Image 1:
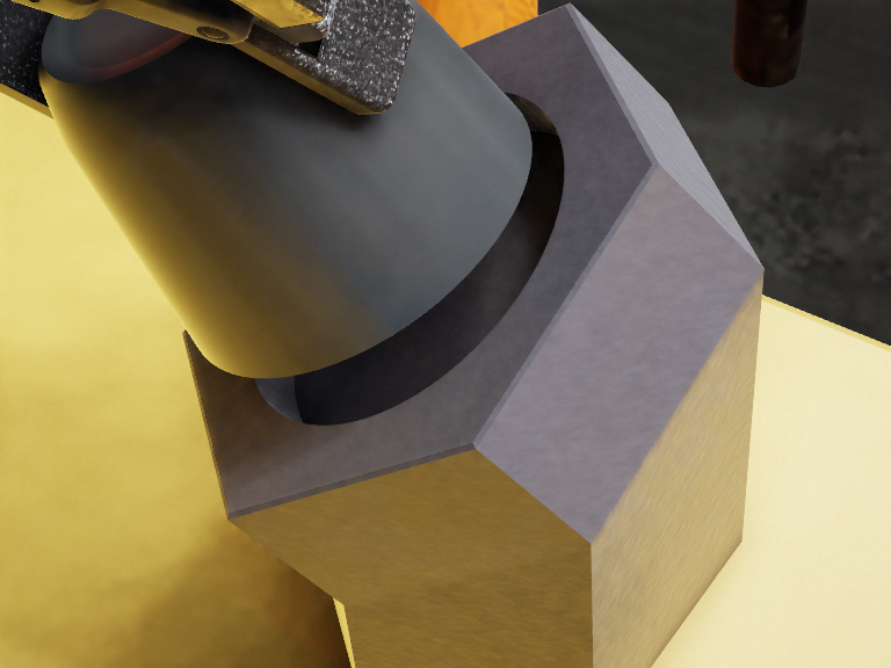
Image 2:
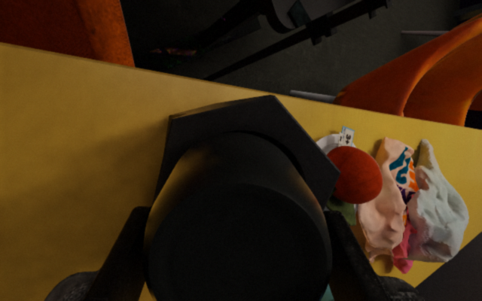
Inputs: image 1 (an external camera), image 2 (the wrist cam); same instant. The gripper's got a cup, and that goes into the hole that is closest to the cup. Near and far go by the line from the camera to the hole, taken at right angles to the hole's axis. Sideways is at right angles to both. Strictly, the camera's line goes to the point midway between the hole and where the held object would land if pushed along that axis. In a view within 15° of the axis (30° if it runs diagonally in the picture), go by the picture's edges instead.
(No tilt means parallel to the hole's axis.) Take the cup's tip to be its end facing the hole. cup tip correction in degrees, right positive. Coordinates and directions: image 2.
3

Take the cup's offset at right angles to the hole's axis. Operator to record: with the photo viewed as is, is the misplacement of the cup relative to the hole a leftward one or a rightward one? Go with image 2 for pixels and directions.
Leftward

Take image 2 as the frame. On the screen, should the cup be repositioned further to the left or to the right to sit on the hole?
It should be repositioned further to the right.

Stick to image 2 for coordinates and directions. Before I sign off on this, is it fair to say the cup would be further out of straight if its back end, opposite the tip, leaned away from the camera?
No
